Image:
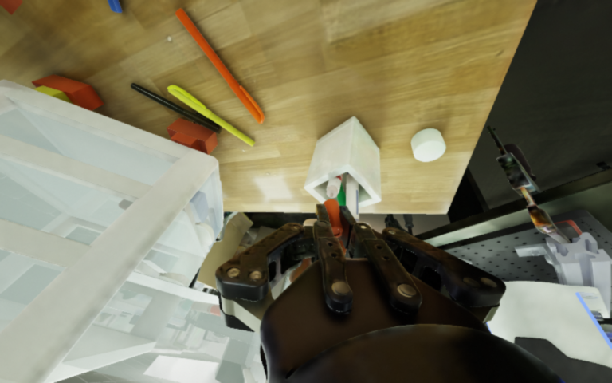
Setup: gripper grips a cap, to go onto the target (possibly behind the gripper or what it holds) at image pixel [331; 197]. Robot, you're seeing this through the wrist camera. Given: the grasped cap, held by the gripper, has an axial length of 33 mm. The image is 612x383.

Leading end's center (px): (330, 205)
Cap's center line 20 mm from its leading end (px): (333, 220)
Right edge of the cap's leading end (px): (338, 205)
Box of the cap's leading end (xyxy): [322, 199, 339, 211]
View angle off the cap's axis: 43°
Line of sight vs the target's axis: 52°
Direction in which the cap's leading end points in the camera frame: [-0.01, -0.61, 0.79]
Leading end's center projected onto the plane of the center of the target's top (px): (332, 192)
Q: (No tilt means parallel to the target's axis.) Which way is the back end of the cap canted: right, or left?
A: It's canted right.
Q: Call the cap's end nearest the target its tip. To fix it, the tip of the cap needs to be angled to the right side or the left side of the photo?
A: It needs to be angled to the right side.
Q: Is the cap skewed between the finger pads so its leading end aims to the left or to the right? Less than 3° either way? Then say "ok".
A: ok
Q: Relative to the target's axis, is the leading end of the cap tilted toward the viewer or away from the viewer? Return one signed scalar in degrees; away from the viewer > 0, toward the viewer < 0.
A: 13
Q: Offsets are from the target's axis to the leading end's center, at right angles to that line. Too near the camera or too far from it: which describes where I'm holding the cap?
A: Too near the camera.
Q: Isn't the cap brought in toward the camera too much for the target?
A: Yes
